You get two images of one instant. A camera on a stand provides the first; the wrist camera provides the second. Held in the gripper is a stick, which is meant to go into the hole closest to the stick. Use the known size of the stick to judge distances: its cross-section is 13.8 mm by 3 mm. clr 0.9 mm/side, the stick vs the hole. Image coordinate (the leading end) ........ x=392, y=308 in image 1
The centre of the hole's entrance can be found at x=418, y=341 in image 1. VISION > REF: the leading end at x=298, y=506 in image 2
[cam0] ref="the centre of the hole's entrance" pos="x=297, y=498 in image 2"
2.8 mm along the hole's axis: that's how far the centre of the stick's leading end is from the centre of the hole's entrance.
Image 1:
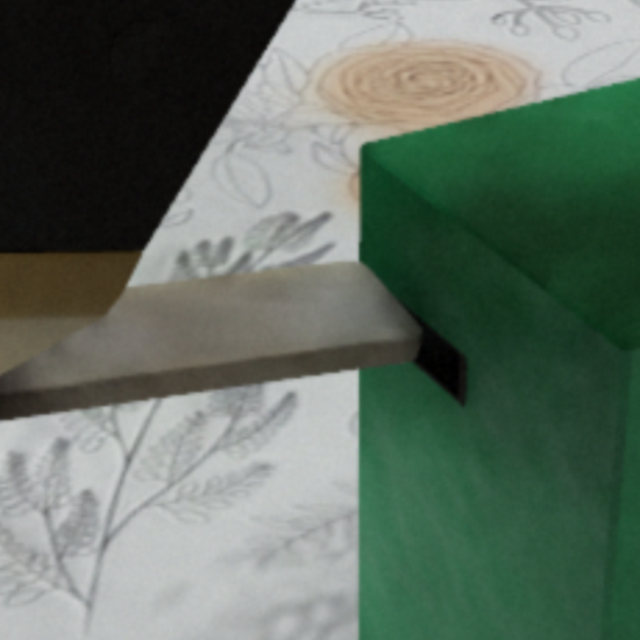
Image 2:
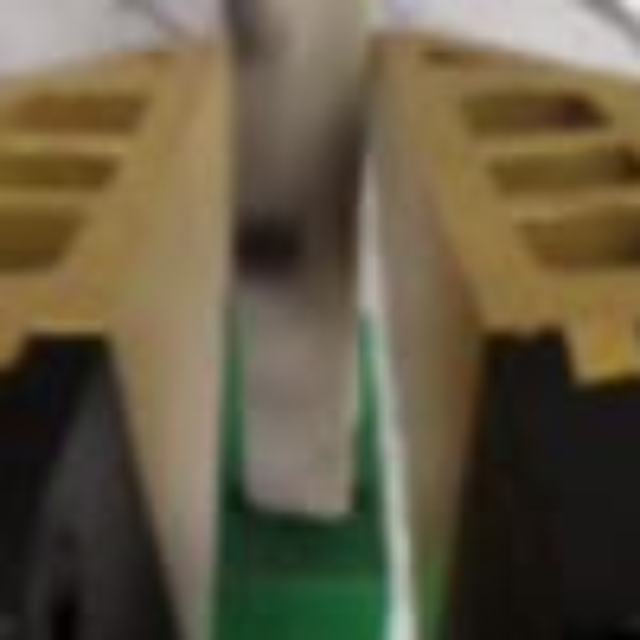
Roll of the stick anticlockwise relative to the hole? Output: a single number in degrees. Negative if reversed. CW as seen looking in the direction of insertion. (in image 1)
-9

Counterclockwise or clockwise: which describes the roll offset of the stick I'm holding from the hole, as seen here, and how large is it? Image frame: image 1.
Clockwise, 9°.

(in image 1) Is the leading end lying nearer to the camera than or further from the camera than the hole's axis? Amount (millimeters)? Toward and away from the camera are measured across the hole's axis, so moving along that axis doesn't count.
2 mm nearer

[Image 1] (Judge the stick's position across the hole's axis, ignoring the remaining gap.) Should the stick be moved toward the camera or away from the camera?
away from the camera

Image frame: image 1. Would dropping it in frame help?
Yes

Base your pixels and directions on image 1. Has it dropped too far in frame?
No

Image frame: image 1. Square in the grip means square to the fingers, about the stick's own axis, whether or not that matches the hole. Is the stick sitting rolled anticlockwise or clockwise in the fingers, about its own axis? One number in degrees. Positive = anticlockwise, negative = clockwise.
-10

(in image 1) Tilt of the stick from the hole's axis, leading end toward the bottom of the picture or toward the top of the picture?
Down

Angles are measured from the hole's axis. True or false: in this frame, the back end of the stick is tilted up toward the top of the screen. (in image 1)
True

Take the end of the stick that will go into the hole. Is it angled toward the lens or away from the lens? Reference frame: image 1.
Away from the lens

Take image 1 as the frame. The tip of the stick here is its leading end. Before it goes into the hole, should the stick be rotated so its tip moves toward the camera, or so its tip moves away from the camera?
It should be rotated so its tip moves toward the camera.
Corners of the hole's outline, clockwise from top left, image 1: x=379, y=287, x=459, y=355, x=458, y=398, x=379, y=329
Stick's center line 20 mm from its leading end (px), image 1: x=209, y=332
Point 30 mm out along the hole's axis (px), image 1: x=140, y=418
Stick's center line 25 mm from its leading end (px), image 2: x=297, y=381
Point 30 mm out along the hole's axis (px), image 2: x=301, y=326
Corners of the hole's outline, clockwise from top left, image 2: x=241, y=485, x=353, y=487, x=354, y=510, x=240, y=508
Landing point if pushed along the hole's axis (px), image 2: x=298, y=520
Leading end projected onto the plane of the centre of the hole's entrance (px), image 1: x=418, y=301

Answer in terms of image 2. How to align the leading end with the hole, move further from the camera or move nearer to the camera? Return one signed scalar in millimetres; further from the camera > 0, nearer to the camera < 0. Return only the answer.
+4

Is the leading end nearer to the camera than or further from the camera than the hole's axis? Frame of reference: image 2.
Nearer
